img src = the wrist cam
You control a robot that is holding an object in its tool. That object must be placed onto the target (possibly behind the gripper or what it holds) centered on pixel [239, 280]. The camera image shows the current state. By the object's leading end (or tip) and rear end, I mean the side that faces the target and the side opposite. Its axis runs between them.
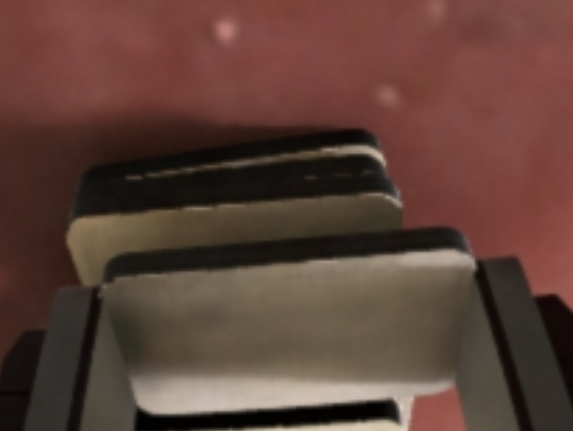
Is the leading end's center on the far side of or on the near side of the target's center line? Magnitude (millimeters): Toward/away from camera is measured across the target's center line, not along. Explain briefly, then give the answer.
Leading end at (290,316), target at (239,280)
Gap along the axis ≈ 9.3 mm
Pushed straight on, it lands at (287,269)
Its miss has a component of 9.7 px to the near side
Scale that way ≈ 4.82 px/mm
Offset = 9.7 / 4.82 = 2.0 mm
So: 2.0 mm to the near side
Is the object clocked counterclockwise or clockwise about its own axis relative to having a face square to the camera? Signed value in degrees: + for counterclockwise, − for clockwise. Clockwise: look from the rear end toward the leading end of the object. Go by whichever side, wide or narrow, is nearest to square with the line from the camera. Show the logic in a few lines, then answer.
Across its leading end, its midline runs from (120,329) to (461,301)
Square to the camera, that would run from (120,325) to (460,304)
So it's rolled about 2° counterclockwise
So: 2
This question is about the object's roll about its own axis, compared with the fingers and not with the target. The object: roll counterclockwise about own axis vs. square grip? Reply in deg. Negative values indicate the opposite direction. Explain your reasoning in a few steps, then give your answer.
Across its leading end, its midline runs from (120,329) to (461,301)
Square in the fingers, that would run from (120,327) to (461,303)
So it's rolled about 1° counterclockwise
So: 1
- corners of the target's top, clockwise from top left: (57,219), (405,191), (397,331), (104,351)
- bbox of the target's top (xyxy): [57, 191, 405, 351]
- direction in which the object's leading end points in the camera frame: [0.02, -0.66, 0.75]
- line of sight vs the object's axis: 47 deg
